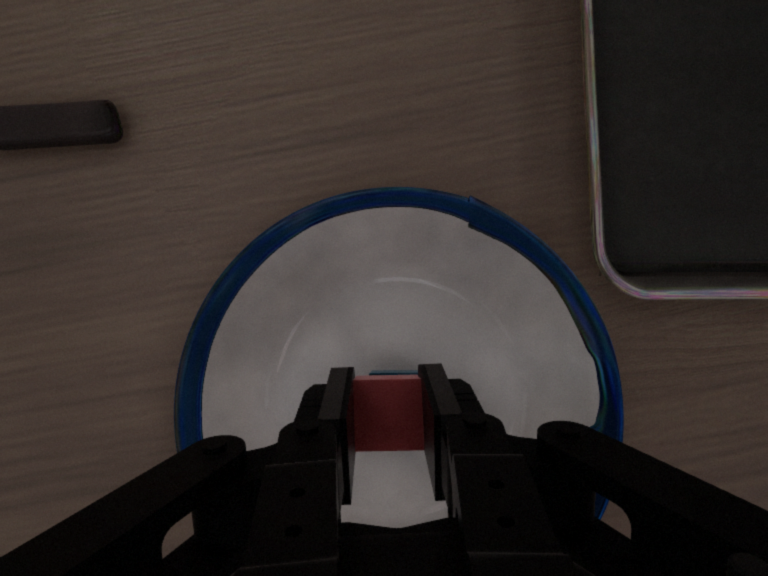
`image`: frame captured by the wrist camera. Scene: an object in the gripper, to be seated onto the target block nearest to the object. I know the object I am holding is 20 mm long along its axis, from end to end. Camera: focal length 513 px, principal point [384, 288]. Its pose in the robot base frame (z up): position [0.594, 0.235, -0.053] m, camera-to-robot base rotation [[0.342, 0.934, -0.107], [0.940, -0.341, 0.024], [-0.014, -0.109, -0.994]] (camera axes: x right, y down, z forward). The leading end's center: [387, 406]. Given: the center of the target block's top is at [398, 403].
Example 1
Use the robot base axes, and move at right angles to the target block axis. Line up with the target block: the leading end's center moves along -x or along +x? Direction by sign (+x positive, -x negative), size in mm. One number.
1.3

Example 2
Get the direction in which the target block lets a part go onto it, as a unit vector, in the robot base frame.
[0.00, 0.00, -1.00]

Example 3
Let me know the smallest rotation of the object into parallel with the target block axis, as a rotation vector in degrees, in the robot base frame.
[1, 0, 0]

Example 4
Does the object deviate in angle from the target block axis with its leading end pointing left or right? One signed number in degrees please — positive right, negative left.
-1

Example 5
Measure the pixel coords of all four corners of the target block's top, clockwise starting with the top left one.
[368, 372], [428, 372], [429, 433], [368, 434]

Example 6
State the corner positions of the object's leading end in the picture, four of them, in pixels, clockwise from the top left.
[355, 375], [418, 374], [420, 437], [356, 438]

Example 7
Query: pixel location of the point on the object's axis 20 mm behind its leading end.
[387, 414]

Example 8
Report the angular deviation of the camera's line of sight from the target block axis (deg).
6°

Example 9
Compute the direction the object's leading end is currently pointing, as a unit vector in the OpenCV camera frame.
[0.00, 0.11, 0.99]

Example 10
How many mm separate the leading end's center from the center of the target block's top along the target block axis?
Unclear from nearly end-on: about 0 to 18 mm. A side view would help.

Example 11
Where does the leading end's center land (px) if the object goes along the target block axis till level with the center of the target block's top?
[387, 402]

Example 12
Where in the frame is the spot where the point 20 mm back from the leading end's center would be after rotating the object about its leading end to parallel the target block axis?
[387, 414]

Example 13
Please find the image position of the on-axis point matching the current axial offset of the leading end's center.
[399, 406]

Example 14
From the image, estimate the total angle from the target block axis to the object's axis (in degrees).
1°
